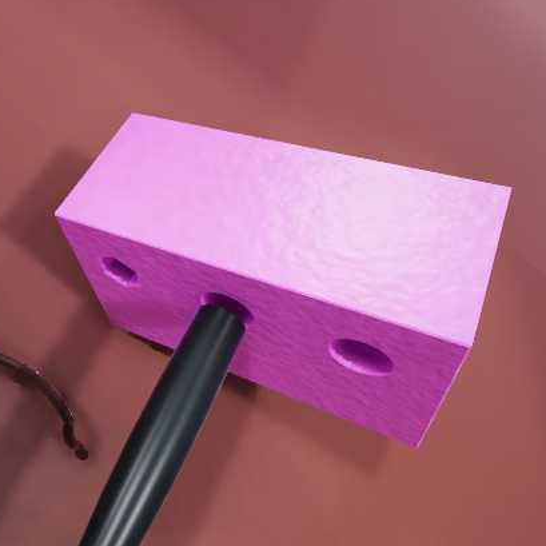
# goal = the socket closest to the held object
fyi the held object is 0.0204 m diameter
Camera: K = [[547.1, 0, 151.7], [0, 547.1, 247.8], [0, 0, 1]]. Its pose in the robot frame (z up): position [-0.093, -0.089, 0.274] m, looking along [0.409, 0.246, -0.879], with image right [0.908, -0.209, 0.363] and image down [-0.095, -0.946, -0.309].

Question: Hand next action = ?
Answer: Shift the held object 2 mm toward the camera. Then slide it straight in.

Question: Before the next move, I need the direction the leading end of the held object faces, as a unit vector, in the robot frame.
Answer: [0.68, 0.73, 0.01]

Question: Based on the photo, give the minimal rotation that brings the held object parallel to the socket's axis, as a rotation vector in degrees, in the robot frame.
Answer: [0, 0, -1]

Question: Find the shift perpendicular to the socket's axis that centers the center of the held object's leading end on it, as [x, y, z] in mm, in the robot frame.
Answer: [-0.3, 0.3, 1.8]

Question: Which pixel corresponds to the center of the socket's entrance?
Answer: (227, 310)

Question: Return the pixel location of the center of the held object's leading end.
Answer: (222, 318)

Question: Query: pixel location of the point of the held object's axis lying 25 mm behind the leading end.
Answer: (193, 376)

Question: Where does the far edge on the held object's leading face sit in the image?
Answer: (217, 327)

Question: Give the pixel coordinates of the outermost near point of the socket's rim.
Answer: (233, 298)

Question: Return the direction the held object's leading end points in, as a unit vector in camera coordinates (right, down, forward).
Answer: [0.47, -0.76, 0.45]

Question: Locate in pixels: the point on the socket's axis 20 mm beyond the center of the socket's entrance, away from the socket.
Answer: (203, 355)

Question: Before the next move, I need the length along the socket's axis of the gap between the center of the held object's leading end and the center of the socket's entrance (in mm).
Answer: 3 mm

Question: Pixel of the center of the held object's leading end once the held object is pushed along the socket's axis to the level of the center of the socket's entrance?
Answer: (225, 312)

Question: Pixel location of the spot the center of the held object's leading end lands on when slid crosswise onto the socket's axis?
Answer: (223, 317)
